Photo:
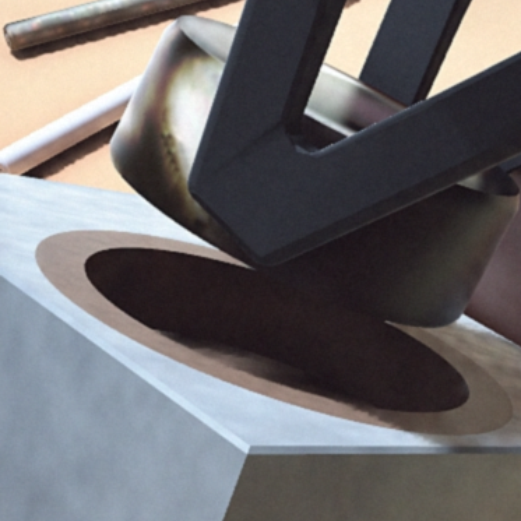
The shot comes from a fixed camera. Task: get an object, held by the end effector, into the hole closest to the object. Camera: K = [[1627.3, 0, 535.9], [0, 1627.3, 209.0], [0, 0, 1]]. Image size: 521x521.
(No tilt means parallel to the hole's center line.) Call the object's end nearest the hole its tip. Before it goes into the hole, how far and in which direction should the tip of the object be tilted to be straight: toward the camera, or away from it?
2° toward the camera
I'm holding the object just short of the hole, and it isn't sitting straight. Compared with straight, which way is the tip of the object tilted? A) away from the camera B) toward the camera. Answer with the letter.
A
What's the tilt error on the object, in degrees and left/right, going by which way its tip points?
7° left
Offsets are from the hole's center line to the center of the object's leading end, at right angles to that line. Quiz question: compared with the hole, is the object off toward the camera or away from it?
Away from it
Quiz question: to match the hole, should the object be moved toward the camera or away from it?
Toward it
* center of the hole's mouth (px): (281, 325)
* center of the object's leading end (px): (287, 230)
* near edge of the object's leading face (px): (268, 276)
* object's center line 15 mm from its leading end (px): (336, 136)
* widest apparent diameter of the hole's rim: 406 px
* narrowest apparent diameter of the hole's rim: 101 px
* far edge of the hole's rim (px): (295, 283)
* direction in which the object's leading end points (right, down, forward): [-0.47, 0.87, 0.15]
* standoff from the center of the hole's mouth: 0.0113 m
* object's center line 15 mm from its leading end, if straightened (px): (324, 130)
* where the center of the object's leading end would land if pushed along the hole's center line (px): (260, 305)
